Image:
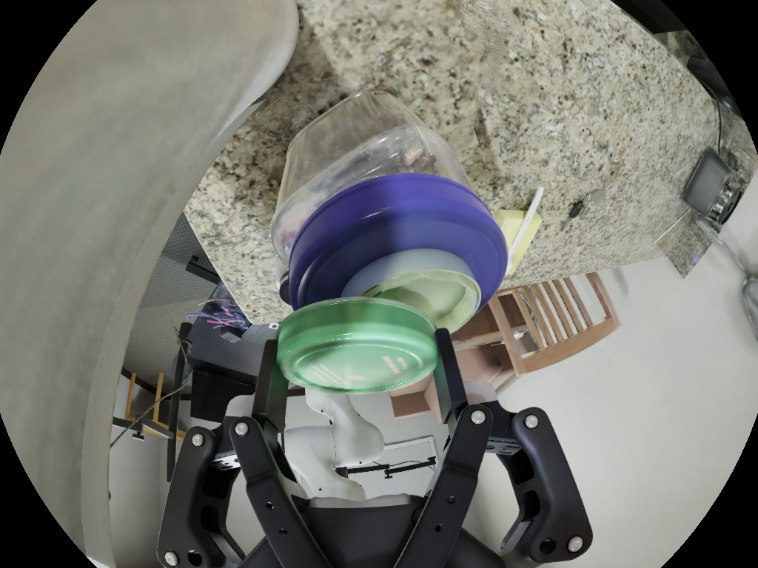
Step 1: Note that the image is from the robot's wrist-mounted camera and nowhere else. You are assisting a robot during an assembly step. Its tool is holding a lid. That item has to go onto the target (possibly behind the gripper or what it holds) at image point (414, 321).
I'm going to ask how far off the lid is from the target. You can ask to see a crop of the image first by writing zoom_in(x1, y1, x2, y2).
zoom_in(140, 50, 550, 460)
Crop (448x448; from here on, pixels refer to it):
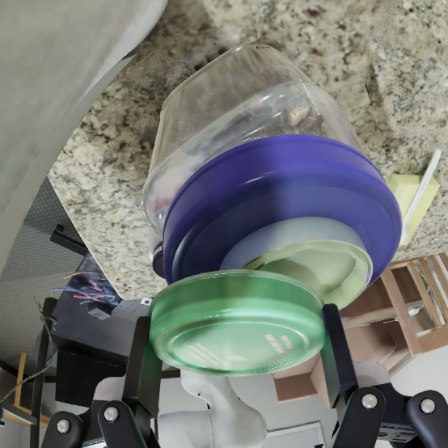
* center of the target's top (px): x=300, y=296
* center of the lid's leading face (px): x=237, y=320
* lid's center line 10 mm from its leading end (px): x=237, y=342
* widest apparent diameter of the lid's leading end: 176 px
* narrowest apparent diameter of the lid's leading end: 83 px
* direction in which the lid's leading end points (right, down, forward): [-0.07, -0.78, 0.62]
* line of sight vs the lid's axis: 63°
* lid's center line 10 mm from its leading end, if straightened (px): x=240, y=342
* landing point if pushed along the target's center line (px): x=235, y=308
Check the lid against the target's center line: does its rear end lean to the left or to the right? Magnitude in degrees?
6° left
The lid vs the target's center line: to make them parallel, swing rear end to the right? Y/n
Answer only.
yes
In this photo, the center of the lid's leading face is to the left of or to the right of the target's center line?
left
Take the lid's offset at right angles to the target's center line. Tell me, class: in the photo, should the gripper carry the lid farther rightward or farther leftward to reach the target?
It should carry it farther rightward.
